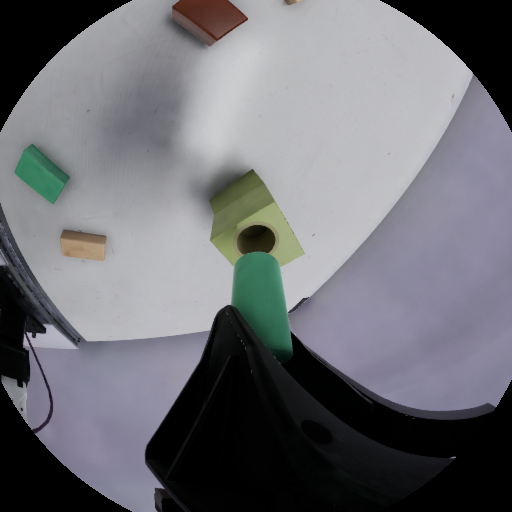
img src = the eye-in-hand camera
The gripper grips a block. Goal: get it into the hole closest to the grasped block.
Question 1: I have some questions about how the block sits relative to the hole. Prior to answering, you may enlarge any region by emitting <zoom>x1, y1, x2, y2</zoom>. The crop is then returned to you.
<zoom>190, 220, 360, 390</zoom>
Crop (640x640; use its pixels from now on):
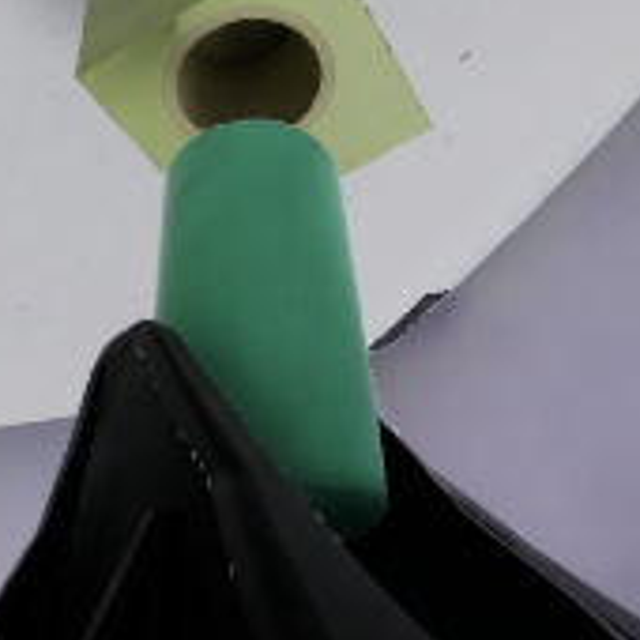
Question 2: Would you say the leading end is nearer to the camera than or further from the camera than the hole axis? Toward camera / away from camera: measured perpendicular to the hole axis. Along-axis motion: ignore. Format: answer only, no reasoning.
Nearer
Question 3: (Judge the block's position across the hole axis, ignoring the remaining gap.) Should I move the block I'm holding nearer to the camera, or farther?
I should move it farther.
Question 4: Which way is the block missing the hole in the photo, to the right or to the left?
It's missing it to the left.
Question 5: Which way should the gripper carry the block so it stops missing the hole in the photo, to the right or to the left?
It should carry it to the right.
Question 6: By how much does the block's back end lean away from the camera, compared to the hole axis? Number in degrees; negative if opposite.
2.5
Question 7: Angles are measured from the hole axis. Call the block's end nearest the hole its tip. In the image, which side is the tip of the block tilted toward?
Right
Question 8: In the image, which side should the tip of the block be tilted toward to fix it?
Left
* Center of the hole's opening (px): [249, 83]
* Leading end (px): [251, 182]
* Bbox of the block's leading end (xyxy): [165, 115, 337, 239]
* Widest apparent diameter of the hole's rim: 147 px
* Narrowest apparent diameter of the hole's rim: 122 px
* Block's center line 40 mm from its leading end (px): [259, 379]
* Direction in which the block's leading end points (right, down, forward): [-0.02, -0.64, 0.77]
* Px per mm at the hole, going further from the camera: 3.7
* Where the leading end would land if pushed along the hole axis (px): [229, 63]
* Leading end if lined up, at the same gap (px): [275, 203]
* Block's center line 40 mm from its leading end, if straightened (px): [286, 368]
